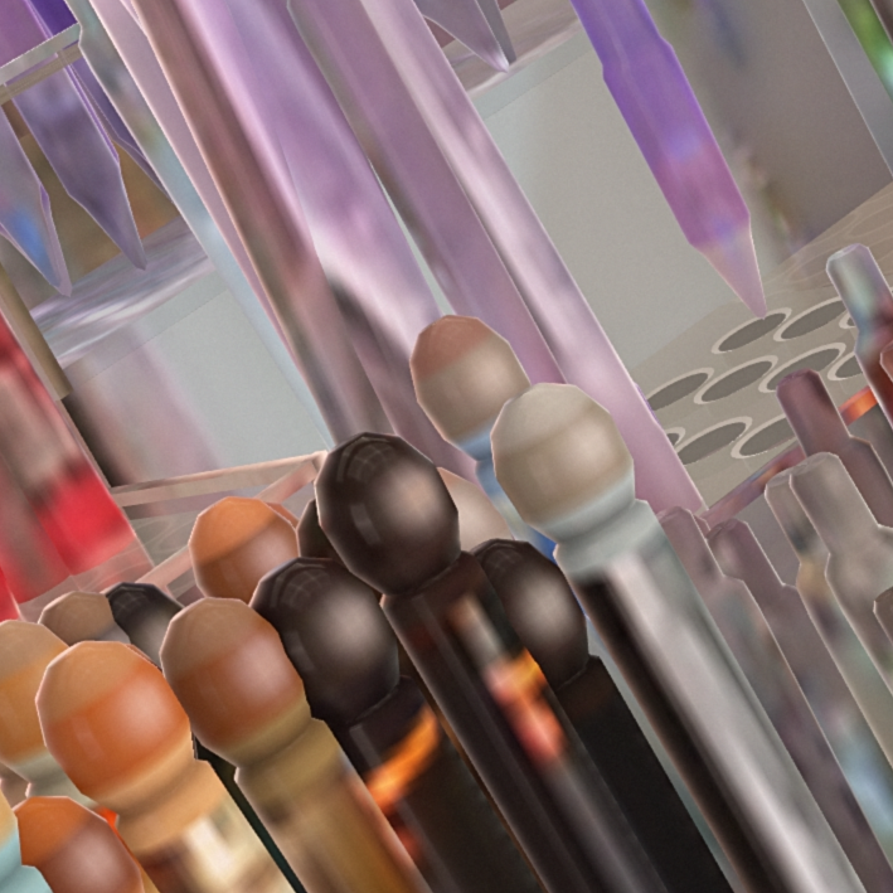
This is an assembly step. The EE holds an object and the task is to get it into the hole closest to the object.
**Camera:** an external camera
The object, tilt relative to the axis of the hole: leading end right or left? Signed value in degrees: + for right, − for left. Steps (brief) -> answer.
Leading end at (764, 319)
30 mm back along its center line: (678, 145)
If it were straight, that would be at (673, 147)
The difference has a component of 4.8 px right
At about 6.7 px/mm, that's 4.8 / 6.7 = 0.7 mm
Its back end leans asin(0.7 / 30) = 1° that way, so its leading end points left
Answer: -1
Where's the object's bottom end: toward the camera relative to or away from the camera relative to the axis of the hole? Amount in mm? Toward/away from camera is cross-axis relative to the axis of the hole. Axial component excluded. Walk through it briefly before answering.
Leading end at (764, 319), hole at (751, 330)
Gap along the axis ≈ 0.7 mm
Pushed straight in, it lands at (766, 323)
Its miss has a component of 0.8 px toward the camera
Scale that way ≈ 1.5 px/mm
Offset = 0.8 / 1.5 = 0.5 mm
Answer: Toward, 0.5 mm
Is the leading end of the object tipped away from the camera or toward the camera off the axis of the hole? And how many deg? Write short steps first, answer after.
Leading end at (764, 319)
30 mm back along its center line: (678, 145)
If it were straight, that would be at (673, 147)
The difference has a component of 0.4 px toward the camera
At about 1.09 px/mm, that's 0.4 / 1.09 = 0.4 mm
Its back end leans asin(0.4 / 30) = 1° that way, so its leading end points away from the camera
Answer: Away, 1°
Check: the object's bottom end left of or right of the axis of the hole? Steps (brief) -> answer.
Leading end at (764, 319), hole at (751, 330)
Gap along the axis ≈ 0.7 mm
Pushed straight in, it lands at (766, 323)
Its miss has a component of 16.6 px right
Scale that way ≈ 6.59 px/mm
Offset = 16.6 / 6.59 = 2.5 mm
Answer: Right
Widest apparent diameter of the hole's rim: 76 px
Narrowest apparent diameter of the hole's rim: 17 px
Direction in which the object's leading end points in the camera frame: [0.45, 0.86, 0.23]
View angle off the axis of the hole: 77°
